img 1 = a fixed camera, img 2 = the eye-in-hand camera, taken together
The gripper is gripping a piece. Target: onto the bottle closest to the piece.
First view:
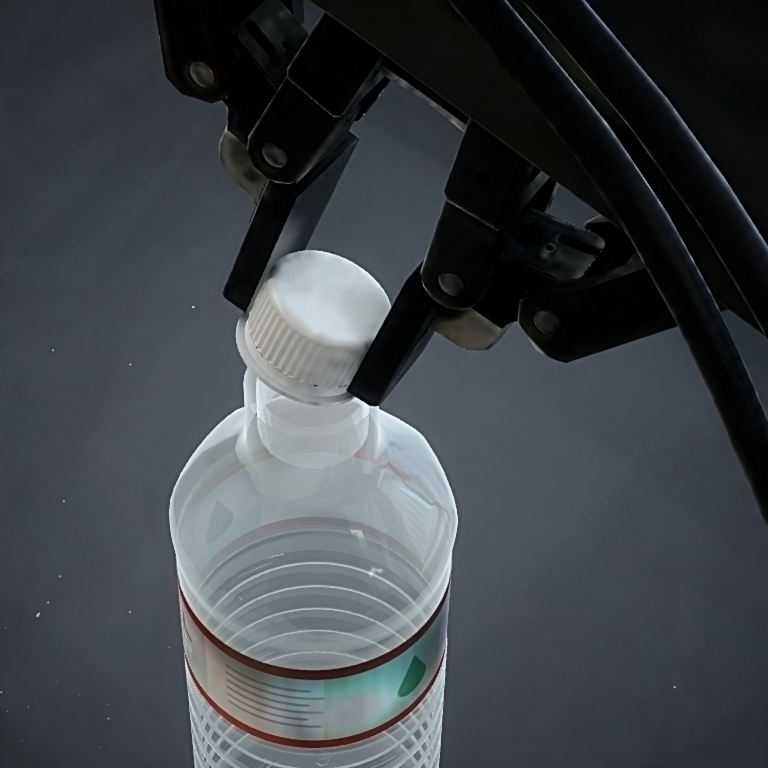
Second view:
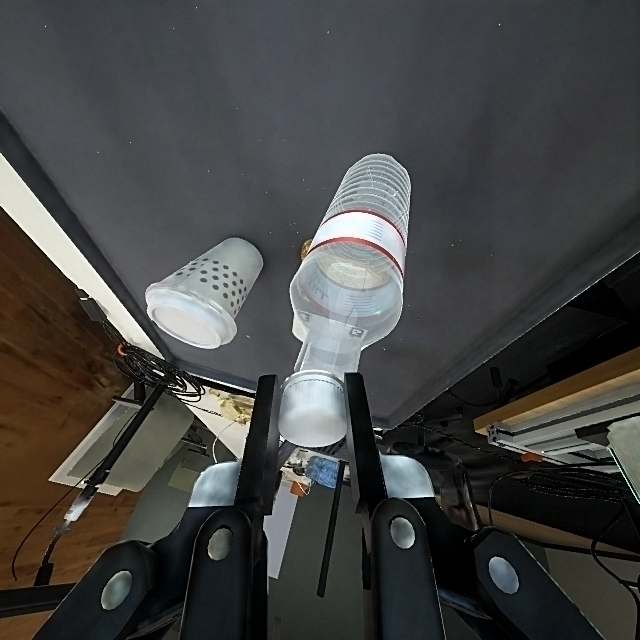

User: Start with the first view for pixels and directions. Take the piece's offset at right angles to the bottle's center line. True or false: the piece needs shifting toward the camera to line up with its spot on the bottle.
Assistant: True

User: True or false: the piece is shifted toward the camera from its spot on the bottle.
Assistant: False

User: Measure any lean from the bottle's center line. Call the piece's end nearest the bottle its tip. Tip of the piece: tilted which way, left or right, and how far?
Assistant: 21° to the left

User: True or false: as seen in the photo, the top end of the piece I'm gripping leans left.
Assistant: False

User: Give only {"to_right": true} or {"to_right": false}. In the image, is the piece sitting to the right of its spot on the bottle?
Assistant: {"to_right": false}

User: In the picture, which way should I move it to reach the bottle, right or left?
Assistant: right

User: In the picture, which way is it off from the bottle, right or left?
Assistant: left

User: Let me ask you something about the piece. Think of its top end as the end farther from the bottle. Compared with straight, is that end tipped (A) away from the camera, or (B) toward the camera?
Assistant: A
